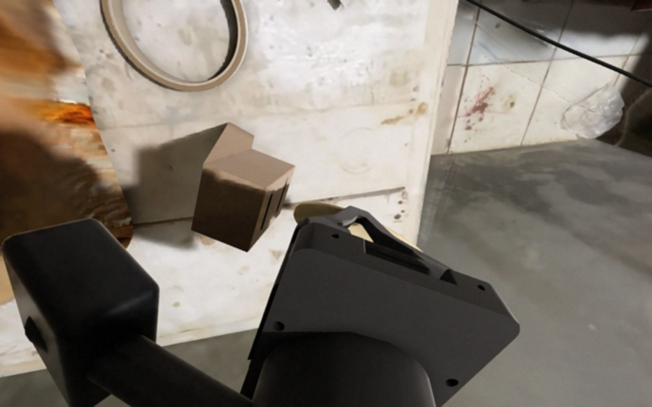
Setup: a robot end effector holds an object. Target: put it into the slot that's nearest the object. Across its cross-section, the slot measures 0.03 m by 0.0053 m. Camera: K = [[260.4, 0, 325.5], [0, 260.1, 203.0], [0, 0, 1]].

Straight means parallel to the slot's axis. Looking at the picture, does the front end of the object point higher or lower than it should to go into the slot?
higher
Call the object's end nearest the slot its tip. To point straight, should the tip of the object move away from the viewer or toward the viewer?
toward
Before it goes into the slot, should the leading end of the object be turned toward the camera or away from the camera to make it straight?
toward
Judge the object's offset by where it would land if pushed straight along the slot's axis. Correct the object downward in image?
Yes
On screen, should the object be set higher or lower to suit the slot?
lower
